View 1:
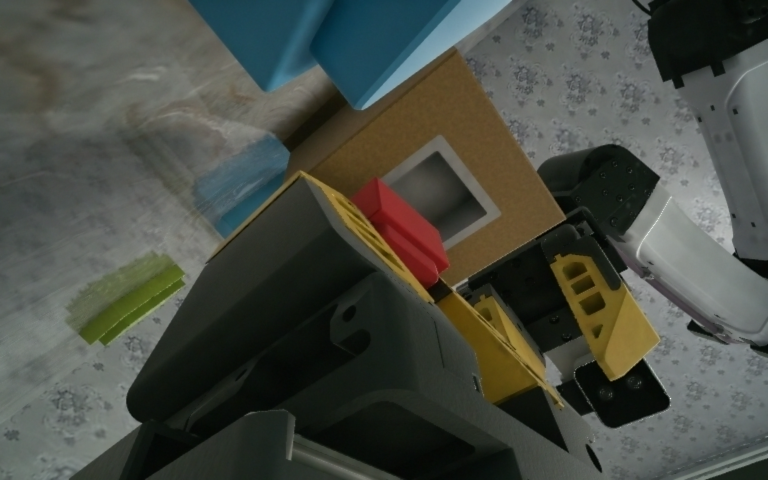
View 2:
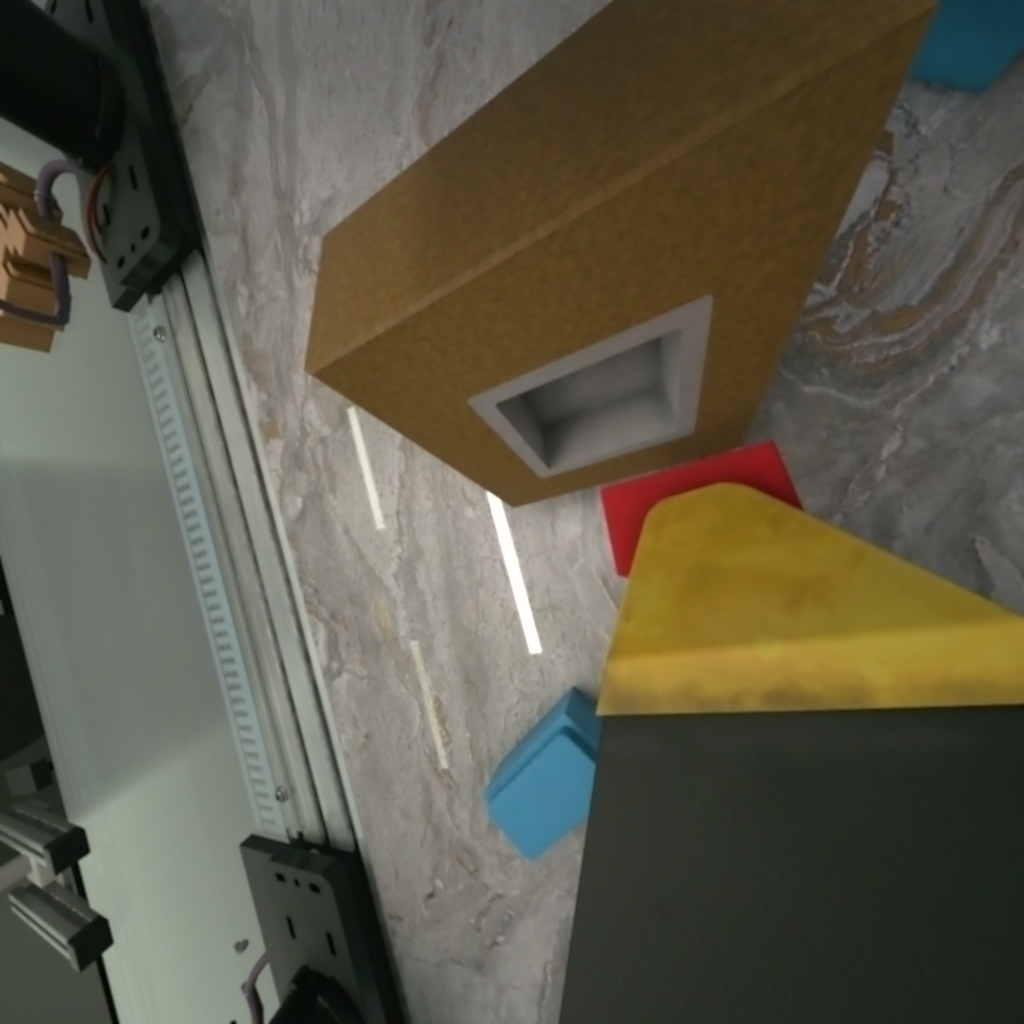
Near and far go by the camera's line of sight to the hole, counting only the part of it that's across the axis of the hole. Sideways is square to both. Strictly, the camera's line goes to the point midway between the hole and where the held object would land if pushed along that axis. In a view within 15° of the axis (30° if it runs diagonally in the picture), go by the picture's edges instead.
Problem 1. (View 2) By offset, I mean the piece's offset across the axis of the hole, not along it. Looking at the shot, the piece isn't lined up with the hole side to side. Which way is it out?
Right
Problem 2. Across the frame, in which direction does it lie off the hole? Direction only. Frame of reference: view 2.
right
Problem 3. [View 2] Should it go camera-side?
Yes.
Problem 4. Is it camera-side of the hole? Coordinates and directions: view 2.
No.
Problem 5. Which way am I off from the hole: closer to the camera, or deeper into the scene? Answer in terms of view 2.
Deeper into the scene.
